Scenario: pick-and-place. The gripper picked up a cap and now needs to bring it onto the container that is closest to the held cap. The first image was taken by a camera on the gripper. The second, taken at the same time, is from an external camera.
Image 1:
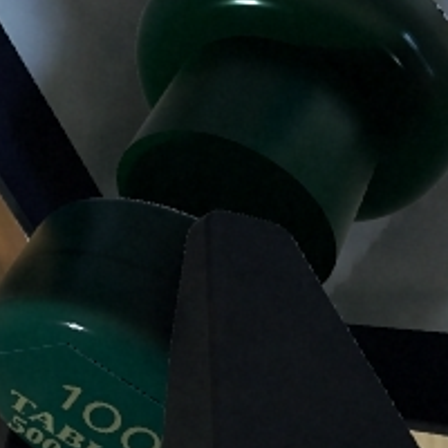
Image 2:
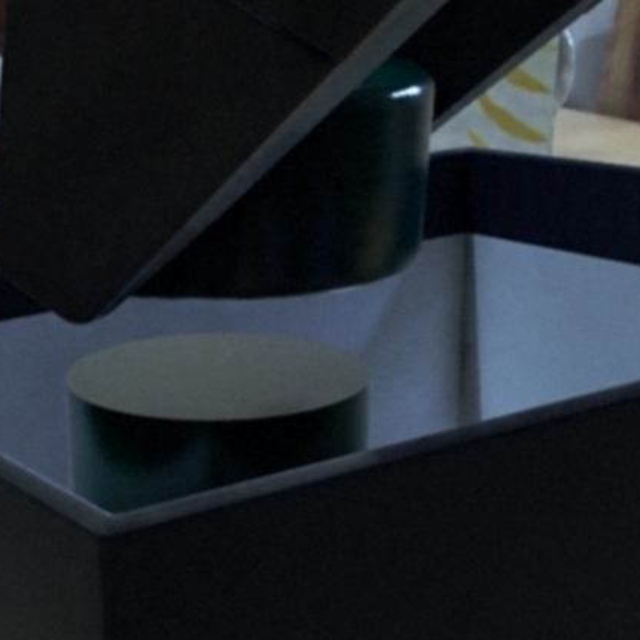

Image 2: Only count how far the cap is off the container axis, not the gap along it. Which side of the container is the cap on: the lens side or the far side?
the lens side

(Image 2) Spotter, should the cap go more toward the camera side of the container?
No

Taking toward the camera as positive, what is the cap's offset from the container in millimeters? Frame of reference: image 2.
4 mm
